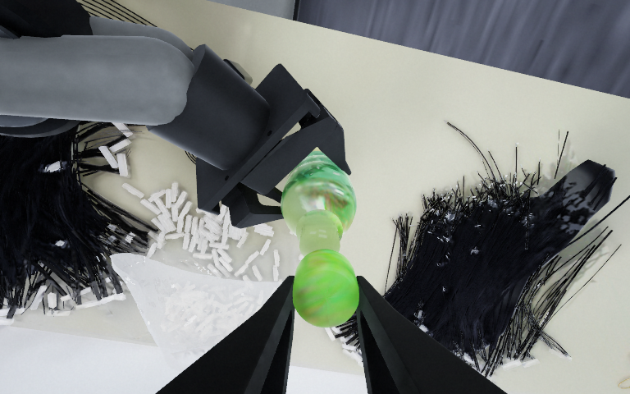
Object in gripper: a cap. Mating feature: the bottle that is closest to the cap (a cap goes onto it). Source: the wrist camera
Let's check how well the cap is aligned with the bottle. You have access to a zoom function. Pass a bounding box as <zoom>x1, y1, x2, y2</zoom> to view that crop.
<zoom>250, 190, 400, 340</zoom>
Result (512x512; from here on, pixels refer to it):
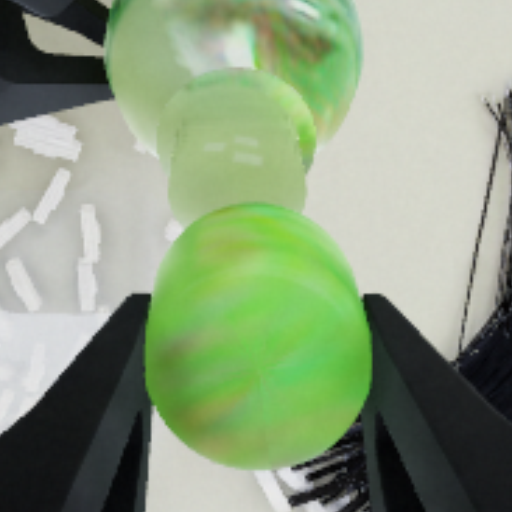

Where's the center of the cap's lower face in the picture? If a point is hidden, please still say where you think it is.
(254, 297)

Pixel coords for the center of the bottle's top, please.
(237, 193)

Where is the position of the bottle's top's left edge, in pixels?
(167, 194)

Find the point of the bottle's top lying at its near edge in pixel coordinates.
(235, 132)

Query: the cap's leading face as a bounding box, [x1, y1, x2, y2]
[154, 200, 355, 391]

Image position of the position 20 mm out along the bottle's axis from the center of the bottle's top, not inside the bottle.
(237, 269)

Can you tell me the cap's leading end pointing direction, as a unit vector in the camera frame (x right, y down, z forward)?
[0.02, -0.12, 0.99]

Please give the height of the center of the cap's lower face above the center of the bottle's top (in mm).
23 mm

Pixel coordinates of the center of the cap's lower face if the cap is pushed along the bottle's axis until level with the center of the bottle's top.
(251, 207)

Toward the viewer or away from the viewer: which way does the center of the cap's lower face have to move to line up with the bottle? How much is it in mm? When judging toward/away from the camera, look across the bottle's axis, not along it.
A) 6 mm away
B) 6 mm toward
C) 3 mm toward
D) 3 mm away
C

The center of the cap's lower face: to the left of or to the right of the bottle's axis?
Right

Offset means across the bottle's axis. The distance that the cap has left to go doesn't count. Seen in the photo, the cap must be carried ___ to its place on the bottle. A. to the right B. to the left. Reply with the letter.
B

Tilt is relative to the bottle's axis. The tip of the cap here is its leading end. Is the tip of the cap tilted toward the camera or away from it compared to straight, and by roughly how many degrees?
Away from the camera, 15°

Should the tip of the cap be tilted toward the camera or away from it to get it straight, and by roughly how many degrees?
Toward the camera, 15°
